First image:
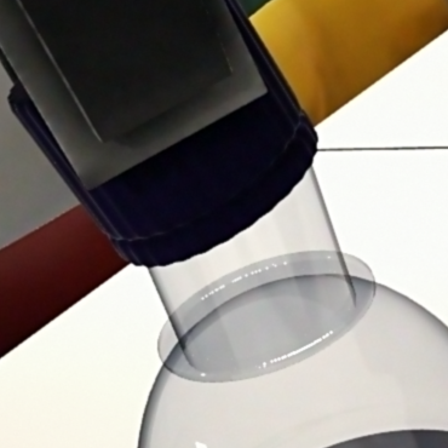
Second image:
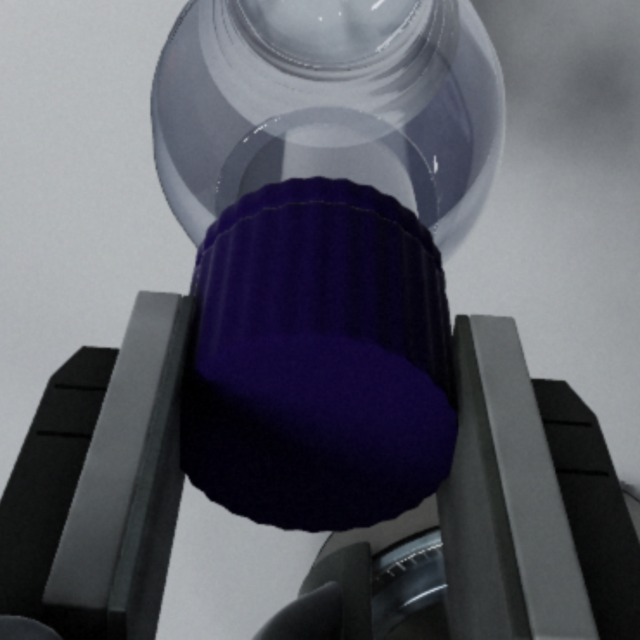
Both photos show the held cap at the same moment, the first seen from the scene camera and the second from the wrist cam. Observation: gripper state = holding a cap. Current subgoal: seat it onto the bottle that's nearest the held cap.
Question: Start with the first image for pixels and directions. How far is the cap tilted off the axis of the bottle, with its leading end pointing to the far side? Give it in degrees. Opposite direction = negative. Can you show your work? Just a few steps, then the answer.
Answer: Leading end at (220, 194)
10 mm back along its center line: (178, 132)
If it were straight, that would be at (193, 123)
The difference has a component of 0.9 px to the near side
At about 2.15 px/mm, that's 0.9 / 2.15 = 0.4 mm
Its back end leans asin(0.4 / 10) = 2° that way, so its leading end points to the far side
Answer: 2

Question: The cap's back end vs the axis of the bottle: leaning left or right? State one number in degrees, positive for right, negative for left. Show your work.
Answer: Leading end at (220, 194)
10 mm back along its center line: (178, 132)
If it were straight, that would be at (193, 123)
The difference has a component of 17.1 px left
At about 8.02 px/mm, that's 17.1 / 8.02 = 2.1 mm
Its back end leans asin(2.1 / 10) = 12° that way, so its leading end points right
Answer: -12

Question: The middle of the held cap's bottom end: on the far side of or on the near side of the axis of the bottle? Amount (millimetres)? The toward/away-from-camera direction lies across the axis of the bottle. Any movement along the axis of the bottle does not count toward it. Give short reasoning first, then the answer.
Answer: The first image: leading end at (220, 194), bottle at (264, 306)
The second image: leading end at (318, 273), bottle at (325, 213)
Let g be the gap along the axis, d the offset away from the first image's camera, and s the offset to the right in the first image
s ≈ -0.1 mm
In the first image it looks 15.7 mm out along the axis: 0.9 g + 0.44 d = 15.7
In the second image it looks -0.7 mm across the axis (right is positive): -0.97 d + 0.23 s = -0.7
Solving: g = 17.1 mm, d = 0.7 mm
Answer: 0.7 mm to the far side
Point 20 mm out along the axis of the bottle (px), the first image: (214, 175)
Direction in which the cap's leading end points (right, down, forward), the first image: [0.46, 0.75, 0.48]
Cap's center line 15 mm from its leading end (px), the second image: (315, 367)
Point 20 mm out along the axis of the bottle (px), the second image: (324, 286)
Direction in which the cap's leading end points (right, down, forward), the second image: [0.04, -0.51, 0.86]
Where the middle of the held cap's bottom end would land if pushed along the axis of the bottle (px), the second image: (320, 212)
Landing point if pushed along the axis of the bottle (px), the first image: (263, 304)

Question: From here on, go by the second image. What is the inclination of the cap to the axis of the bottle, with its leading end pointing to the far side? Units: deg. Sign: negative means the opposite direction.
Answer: -13

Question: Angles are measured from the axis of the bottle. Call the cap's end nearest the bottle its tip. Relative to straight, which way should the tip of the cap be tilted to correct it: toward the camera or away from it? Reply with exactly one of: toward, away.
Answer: away
